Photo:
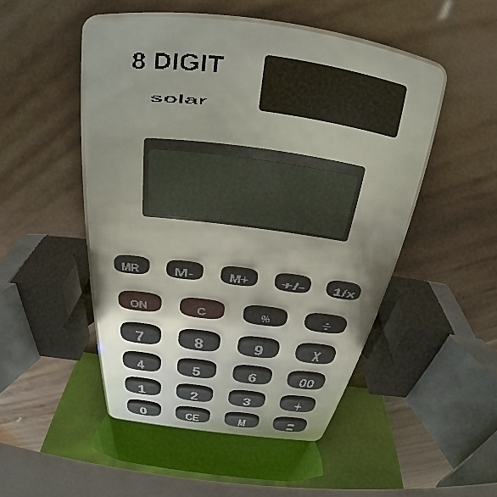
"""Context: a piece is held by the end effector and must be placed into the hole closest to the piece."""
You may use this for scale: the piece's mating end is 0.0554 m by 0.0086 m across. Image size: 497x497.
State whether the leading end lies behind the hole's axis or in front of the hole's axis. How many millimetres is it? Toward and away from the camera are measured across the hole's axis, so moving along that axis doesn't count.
Behind, 4 mm
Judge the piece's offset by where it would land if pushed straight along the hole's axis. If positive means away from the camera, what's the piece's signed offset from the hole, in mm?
+4 mm
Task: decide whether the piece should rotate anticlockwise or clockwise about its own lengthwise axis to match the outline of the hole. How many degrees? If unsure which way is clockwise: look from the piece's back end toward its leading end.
0 degrees
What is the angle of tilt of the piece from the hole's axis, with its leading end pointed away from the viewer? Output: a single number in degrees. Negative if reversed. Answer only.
-5
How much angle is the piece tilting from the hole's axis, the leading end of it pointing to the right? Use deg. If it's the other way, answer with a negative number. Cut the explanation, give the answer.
0
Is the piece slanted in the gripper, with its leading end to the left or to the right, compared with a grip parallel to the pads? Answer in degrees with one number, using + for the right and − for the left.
-1
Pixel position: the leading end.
(213, 424)
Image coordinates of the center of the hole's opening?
(209, 449)
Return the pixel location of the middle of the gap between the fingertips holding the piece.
(236, 277)
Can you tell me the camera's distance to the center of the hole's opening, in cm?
10.1 cm
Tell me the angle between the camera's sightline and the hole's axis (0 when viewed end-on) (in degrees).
29 degrees
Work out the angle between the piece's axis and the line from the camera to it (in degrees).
38 degrees
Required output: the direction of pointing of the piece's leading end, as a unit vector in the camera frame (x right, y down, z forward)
[-0.11, 0.79, 0.60]
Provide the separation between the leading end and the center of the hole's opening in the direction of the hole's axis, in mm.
5 mm
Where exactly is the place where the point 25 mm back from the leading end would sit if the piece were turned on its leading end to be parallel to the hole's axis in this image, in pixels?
(225, 360)
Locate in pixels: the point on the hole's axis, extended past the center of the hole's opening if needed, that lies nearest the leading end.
(211, 439)
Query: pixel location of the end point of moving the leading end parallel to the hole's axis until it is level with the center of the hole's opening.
(211, 435)
